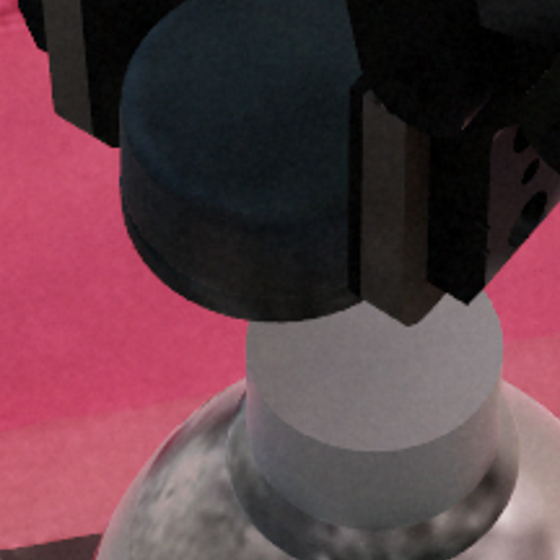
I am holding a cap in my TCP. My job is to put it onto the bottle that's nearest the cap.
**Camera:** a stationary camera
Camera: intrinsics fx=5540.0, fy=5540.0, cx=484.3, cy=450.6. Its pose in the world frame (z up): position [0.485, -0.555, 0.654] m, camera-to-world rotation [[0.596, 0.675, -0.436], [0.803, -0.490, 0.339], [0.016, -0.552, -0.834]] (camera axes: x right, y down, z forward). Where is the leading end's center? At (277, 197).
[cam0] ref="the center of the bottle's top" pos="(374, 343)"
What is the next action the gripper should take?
Move the cap 10 mm right and 3 mm towards the camera. Then push it straight on.
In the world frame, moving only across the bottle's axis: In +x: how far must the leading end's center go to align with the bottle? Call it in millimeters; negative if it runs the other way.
+8
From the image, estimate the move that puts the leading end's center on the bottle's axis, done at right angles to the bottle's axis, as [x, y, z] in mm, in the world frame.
[8.2, 6.2, 0.0]
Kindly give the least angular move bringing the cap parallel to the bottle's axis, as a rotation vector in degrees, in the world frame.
[0, 0, 0]
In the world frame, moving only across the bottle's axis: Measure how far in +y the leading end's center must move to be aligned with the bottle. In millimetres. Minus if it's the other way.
+6
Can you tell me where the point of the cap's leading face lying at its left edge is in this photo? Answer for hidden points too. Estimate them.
(120, 198)
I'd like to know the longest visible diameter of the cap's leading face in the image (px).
313 px
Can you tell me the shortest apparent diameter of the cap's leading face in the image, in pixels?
253 px
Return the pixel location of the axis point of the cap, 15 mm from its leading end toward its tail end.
(275, 108)
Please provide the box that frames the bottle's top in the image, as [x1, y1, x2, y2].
[248, 239, 503, 449]
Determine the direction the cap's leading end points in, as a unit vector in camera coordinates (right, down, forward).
[-0.02, 0.55, 0.84]
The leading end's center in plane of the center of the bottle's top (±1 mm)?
No
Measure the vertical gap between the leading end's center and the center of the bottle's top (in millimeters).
22 mm
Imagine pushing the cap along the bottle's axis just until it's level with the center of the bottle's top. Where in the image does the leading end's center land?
(280, 320)
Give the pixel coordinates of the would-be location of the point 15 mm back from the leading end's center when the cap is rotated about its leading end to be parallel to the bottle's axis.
(275, 107)
